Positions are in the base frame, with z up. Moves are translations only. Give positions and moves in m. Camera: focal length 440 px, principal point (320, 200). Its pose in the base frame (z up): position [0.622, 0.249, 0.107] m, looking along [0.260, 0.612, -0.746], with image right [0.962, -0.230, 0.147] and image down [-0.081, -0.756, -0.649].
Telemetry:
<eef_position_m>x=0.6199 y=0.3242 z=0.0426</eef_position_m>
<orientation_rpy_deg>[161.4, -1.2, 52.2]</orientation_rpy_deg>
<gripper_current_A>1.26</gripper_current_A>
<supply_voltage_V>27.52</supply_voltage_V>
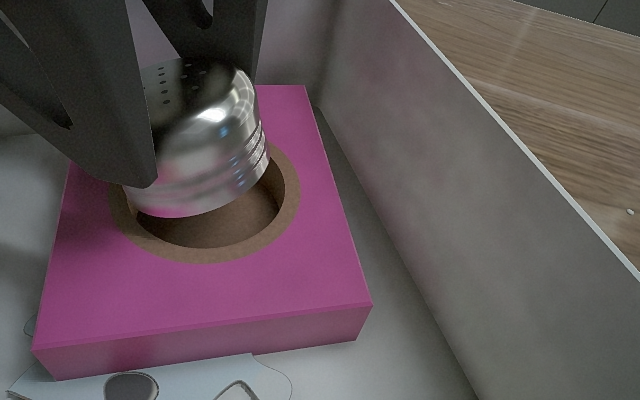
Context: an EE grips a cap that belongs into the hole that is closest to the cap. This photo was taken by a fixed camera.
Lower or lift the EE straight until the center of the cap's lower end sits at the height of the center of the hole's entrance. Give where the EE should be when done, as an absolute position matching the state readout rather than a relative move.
x=0.6199 y=0.3242 z=0.0359
